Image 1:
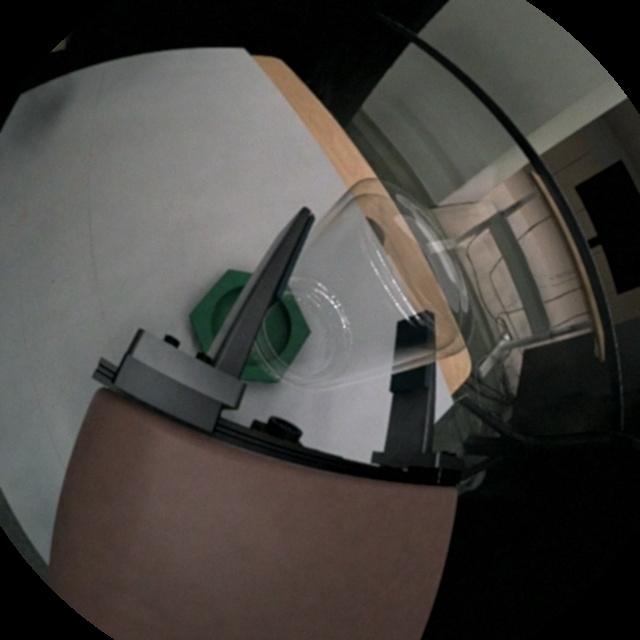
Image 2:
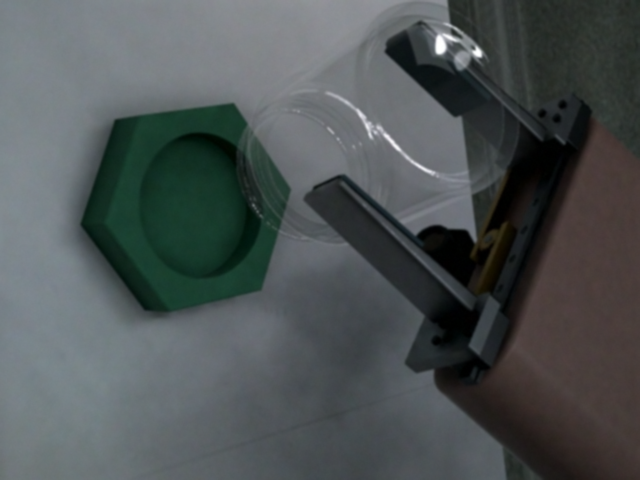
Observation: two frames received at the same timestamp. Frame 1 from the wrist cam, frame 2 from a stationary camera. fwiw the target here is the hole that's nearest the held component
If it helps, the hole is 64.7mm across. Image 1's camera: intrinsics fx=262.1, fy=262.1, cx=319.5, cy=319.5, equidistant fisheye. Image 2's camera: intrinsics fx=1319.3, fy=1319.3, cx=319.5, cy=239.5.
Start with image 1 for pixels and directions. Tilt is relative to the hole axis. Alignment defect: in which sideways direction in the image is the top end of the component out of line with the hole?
Right

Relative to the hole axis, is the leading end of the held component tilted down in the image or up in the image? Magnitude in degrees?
Down, 8°

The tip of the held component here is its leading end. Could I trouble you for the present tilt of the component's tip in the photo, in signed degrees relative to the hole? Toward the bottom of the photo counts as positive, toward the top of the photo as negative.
+8°

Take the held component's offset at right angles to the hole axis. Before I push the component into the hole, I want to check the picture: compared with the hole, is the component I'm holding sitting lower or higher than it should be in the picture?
lower
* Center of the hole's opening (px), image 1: (252, 324)
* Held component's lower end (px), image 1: (290, 337)
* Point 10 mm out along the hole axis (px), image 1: (254, 320)
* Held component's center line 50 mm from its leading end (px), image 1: (342, 306)
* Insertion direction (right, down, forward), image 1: [-0.41, 0.25, 0.88]
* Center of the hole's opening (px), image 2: (202, 205)
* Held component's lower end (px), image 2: (297, 174)
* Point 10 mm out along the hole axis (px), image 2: (215, 204)
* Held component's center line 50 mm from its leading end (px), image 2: (363, 137)
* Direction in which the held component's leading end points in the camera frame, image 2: [-0.54, 0.25, 0.80]
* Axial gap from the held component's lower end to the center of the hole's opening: 40.6 mm
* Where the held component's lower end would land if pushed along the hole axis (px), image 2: (243, 178)
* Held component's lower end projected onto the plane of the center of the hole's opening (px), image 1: (274, 347)
